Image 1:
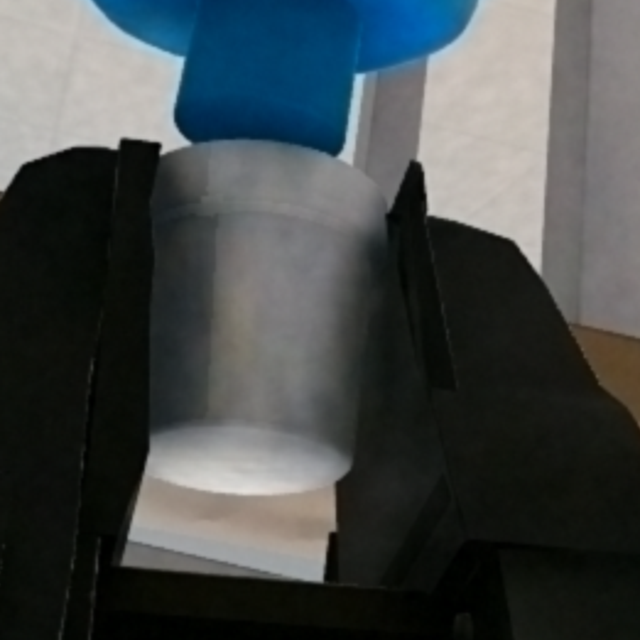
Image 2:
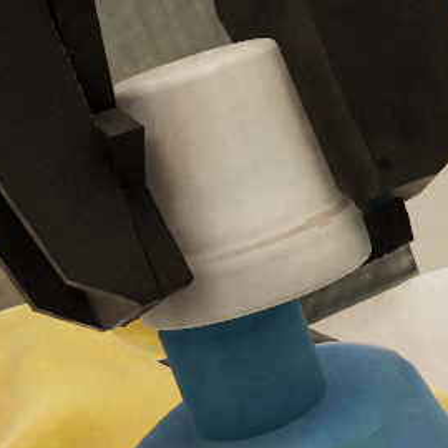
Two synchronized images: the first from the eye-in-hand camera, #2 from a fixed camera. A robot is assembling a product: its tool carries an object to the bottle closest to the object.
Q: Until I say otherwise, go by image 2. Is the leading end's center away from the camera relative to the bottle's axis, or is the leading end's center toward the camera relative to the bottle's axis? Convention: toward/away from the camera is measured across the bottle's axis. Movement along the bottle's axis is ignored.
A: Toward
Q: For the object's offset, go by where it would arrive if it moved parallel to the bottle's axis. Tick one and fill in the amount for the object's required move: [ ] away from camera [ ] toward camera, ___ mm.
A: Away from camera, 7.6 mm
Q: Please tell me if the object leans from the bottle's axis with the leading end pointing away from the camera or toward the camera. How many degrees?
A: Toward, 10.0 degrees
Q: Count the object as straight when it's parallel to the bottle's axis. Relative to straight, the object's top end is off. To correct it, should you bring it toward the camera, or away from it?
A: toward
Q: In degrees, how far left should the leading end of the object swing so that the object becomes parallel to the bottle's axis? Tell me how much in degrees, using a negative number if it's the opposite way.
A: -1.4
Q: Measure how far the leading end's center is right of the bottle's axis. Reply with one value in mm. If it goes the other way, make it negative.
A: 3.9
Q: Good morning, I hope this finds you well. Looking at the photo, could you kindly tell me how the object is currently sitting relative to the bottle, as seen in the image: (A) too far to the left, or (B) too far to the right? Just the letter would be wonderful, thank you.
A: B
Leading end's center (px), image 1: [255, 208]
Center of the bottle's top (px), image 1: [257, 136]
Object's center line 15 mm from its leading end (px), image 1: [245, 359]
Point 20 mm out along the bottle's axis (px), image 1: [219, 358]
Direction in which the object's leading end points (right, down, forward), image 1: [0.05, -0.83, 0.56]
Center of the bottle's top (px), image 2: [224, 305]
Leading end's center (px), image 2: [257, 288]
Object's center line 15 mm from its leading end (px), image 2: [213, 150]
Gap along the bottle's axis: 3.5 mm
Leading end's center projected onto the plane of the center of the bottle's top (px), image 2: [268, 317]
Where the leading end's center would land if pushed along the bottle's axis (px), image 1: [260, 173]
